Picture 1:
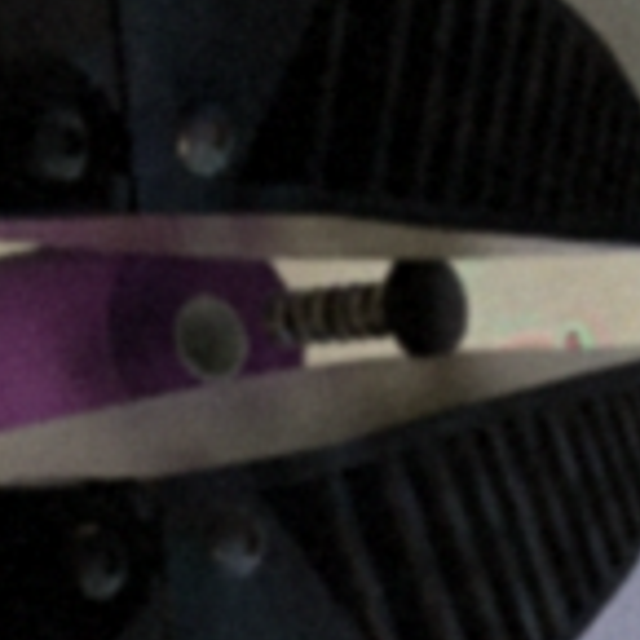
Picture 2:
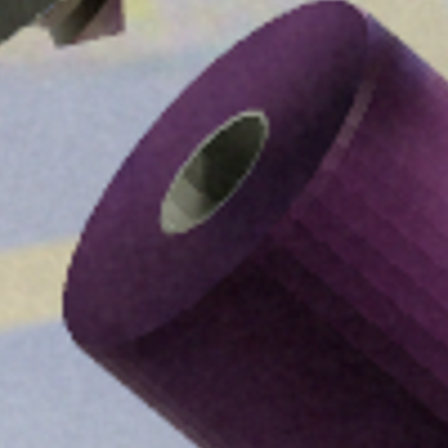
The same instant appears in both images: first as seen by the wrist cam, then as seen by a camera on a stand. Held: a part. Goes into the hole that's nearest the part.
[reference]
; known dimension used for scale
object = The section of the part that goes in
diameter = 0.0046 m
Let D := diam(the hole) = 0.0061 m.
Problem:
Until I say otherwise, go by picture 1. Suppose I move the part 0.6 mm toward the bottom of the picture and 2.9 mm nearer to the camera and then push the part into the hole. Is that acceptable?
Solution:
No. That move goes the wrong way. Swing the part's rear end 4 deg toward the top of the picture and 6 deg nearer to the camera, pivoting on its leading end. Shift the part 0.6 mm toward the bottom of the picture and 2.9 mm further from the camera. Then guide it straight in.
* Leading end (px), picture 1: (260, 321)
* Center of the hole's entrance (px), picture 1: (211, 339)
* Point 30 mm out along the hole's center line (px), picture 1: (522, 282)
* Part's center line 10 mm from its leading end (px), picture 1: (377, 310)
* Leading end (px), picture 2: (124, 33)
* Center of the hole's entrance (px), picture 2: (214, 172)
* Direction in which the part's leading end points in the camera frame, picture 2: [0.78, 0.59, 0.22]
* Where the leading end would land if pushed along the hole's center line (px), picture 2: (258, 147)
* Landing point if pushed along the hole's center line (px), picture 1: (179, 336)
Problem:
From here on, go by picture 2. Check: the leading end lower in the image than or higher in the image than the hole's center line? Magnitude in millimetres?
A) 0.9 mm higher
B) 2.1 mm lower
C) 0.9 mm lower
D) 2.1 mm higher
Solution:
D
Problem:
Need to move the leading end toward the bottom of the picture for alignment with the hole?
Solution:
Yes
